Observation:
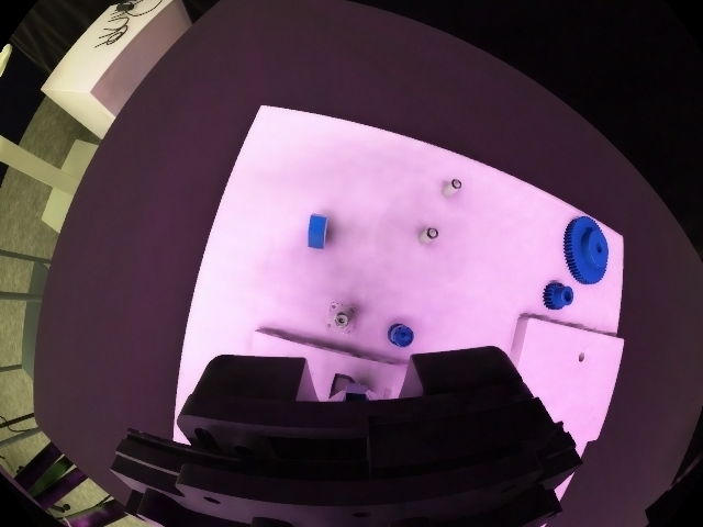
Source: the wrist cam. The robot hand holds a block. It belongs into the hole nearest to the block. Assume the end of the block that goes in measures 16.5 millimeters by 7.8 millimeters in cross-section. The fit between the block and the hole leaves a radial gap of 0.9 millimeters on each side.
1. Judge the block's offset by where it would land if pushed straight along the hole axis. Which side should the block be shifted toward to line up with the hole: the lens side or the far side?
the lens side
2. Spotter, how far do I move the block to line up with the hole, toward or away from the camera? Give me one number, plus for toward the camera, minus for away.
+3 mm
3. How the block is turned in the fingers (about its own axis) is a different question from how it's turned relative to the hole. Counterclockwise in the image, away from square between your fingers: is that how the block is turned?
No
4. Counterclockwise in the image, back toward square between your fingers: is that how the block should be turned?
Yes
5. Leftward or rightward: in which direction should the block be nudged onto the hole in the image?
Leftward
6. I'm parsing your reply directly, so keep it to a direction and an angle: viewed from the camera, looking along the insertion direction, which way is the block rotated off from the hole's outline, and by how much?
counterclockwise 9°
